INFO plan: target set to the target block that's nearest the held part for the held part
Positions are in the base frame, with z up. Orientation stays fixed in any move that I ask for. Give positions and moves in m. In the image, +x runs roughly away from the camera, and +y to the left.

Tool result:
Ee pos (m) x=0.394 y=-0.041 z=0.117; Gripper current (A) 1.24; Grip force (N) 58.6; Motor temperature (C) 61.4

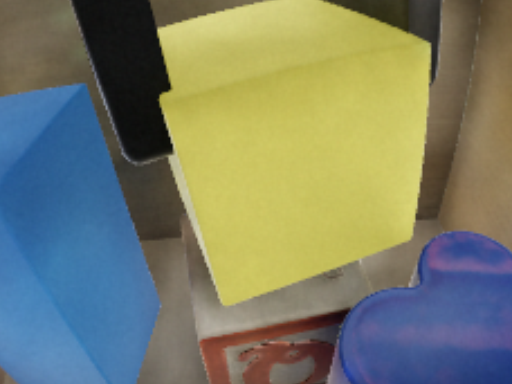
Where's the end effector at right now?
x=0.394 y=-0.041 z=0.117
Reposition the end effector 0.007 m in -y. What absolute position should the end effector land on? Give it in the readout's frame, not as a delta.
x=0.394 y=-0.048 z=0.117
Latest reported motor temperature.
61.4 C
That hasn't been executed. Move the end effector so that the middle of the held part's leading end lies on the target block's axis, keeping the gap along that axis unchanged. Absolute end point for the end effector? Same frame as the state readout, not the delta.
x=0.393 y=-0.038 z=0.117
